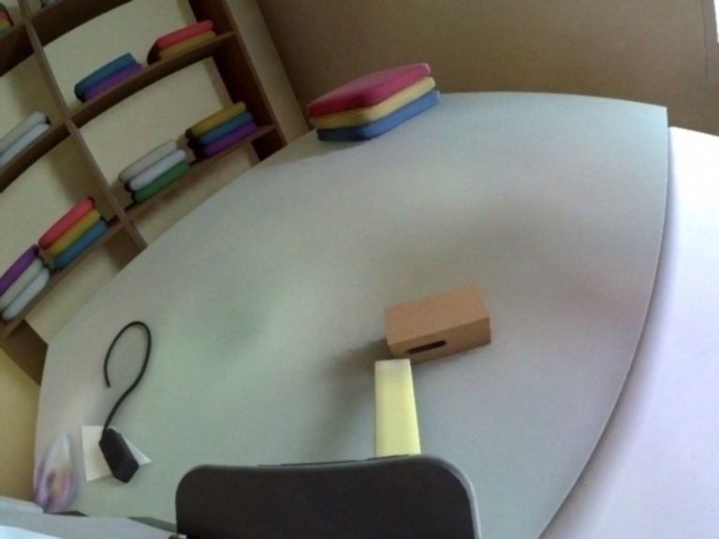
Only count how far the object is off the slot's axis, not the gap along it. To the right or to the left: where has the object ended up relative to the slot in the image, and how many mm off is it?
To the left, 26.6 mm
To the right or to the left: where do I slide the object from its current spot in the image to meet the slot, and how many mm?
To the right, 26.6 mm
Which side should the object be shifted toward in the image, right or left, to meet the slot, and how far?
Right, 26.6 mm
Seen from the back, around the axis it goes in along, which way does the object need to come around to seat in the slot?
Counterclockwise
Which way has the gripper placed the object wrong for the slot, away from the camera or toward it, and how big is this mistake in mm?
Away from the camera, 4.2 mm.
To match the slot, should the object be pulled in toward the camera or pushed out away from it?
Pulled in
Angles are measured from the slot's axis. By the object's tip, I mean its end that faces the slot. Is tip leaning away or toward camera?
away
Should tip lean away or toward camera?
toward
